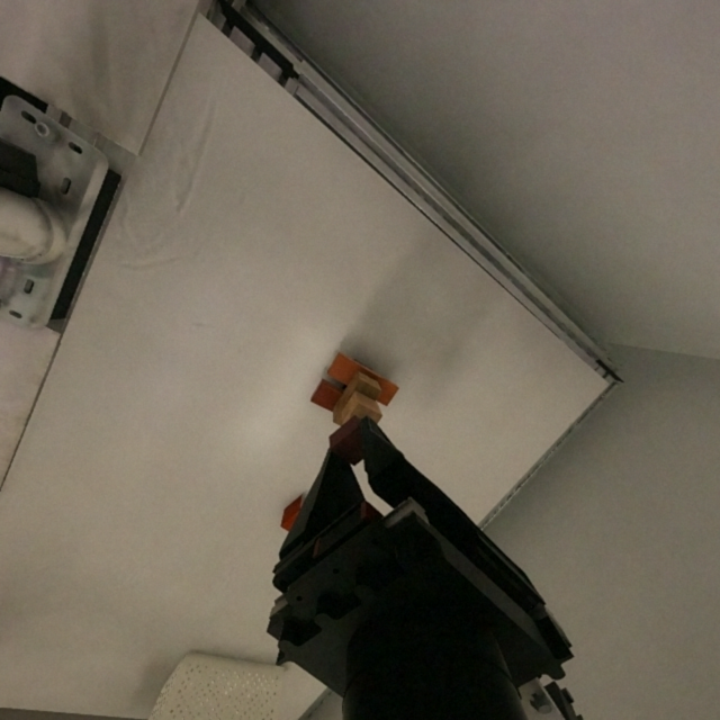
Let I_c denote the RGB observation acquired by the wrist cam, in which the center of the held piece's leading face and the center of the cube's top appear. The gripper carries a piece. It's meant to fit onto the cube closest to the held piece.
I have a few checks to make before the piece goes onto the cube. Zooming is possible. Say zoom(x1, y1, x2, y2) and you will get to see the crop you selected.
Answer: zoom(300, 370, 420, 490)
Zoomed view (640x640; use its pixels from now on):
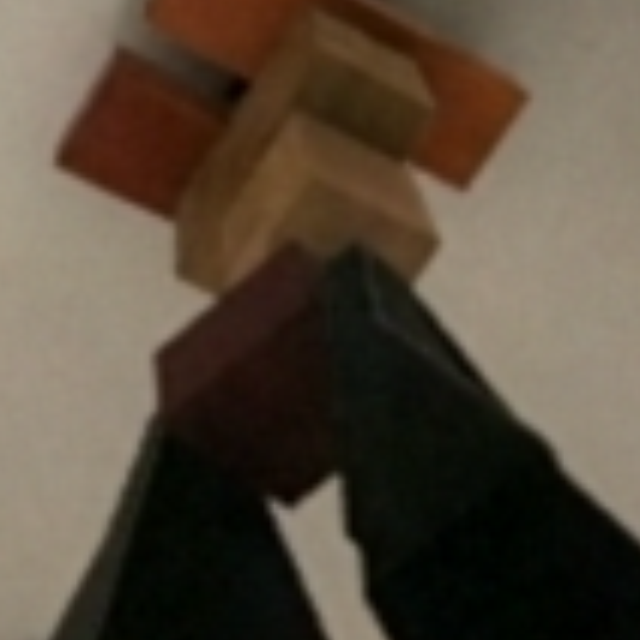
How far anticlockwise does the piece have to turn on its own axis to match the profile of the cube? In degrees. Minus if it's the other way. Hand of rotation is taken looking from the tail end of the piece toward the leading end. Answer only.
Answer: 16.3
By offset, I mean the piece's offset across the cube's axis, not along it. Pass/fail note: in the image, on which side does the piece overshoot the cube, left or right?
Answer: Left
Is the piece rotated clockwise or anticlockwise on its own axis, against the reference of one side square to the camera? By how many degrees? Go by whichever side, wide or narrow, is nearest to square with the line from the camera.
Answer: 32.0° anticlockwise
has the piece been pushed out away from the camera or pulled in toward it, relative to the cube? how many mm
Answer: pulled in toward the camera, 7.8 mm
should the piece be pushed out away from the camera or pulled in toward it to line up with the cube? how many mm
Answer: pushed out away from the camera, 7.8 mm
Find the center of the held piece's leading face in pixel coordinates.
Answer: (283, 341)
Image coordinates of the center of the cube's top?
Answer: (336, 273)
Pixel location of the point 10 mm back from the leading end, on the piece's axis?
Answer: (294, 389)
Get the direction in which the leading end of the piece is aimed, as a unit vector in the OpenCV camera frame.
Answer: [-0.18, -0.39, 0.90]
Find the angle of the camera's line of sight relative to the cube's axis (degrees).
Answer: 32.6
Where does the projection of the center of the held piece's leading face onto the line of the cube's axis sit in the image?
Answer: (360, 367)
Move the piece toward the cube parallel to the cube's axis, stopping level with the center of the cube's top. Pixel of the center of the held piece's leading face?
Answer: (269, 249)
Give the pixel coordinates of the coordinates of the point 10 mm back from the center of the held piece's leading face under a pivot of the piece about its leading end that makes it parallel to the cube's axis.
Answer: (290, 382)
